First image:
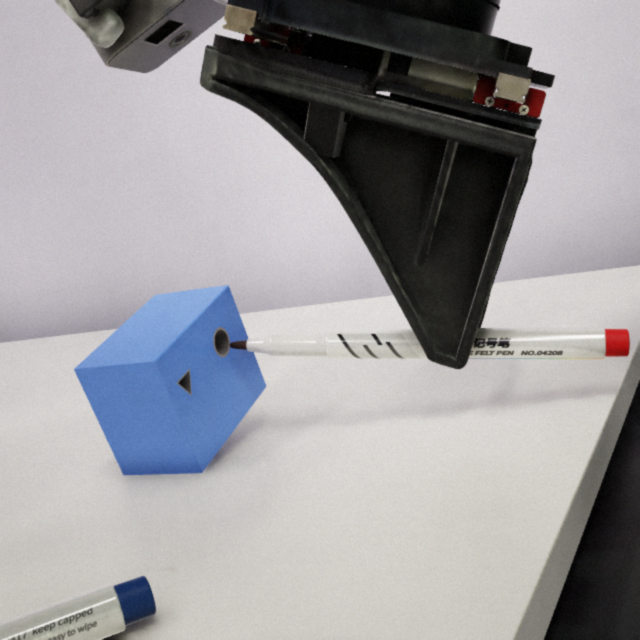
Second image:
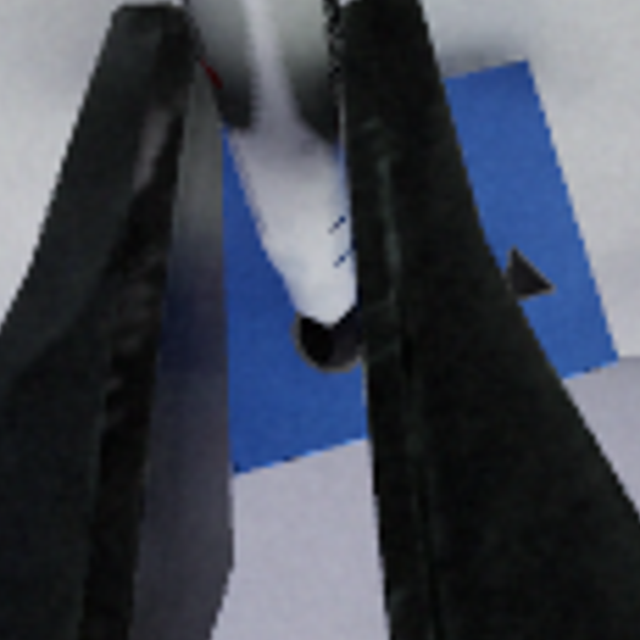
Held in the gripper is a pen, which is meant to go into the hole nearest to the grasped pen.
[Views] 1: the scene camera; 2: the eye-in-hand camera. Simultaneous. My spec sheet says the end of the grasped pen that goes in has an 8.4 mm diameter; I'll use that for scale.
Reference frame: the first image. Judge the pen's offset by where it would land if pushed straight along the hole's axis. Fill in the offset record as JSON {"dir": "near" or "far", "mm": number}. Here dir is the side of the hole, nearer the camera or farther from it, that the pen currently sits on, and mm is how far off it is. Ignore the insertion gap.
{"dir": "far", "mm": 1}
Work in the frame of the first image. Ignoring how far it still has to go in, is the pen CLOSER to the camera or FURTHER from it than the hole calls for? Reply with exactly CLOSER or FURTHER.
FURTHER
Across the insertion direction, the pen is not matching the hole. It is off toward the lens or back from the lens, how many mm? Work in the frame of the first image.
Back from the lens, 1 mm.
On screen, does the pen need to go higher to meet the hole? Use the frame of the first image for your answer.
Yes
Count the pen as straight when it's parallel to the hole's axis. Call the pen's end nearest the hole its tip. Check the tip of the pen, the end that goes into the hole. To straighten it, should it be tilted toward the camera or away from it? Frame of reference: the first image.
Away from it
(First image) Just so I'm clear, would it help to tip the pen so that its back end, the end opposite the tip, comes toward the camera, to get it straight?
Yes
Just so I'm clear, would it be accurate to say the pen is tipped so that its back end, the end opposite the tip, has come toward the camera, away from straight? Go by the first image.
No
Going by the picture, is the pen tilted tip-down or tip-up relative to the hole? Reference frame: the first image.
tip-up
